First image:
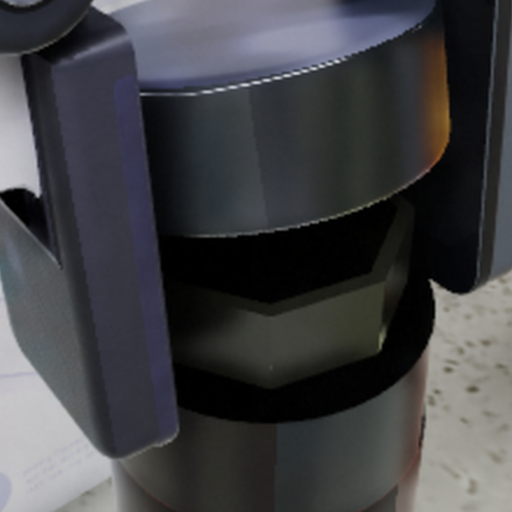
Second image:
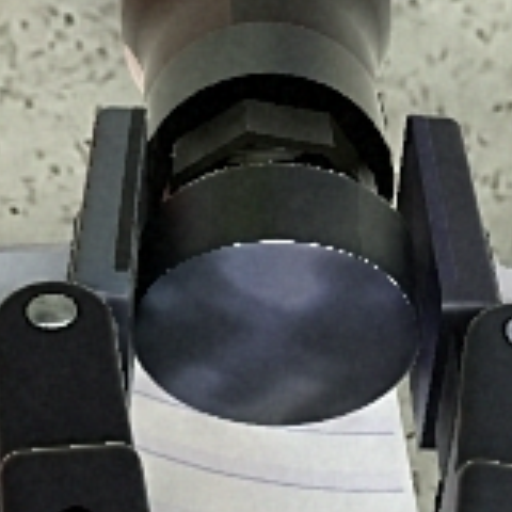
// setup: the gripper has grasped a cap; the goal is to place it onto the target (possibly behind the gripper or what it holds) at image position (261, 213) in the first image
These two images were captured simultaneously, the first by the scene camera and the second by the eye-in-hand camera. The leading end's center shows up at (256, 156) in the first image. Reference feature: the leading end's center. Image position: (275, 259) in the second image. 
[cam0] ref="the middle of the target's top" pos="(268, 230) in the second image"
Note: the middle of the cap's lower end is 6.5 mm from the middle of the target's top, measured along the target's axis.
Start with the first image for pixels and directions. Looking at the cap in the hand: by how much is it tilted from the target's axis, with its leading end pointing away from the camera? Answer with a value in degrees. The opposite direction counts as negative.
-13
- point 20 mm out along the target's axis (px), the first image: (261, 16)
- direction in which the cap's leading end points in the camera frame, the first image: [0.18, 0.90, 0.40]
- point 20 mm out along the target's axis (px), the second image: (274, 326)
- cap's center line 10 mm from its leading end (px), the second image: (275, 325)
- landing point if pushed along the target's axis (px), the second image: (273, 230)
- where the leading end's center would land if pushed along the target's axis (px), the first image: (257, 215)
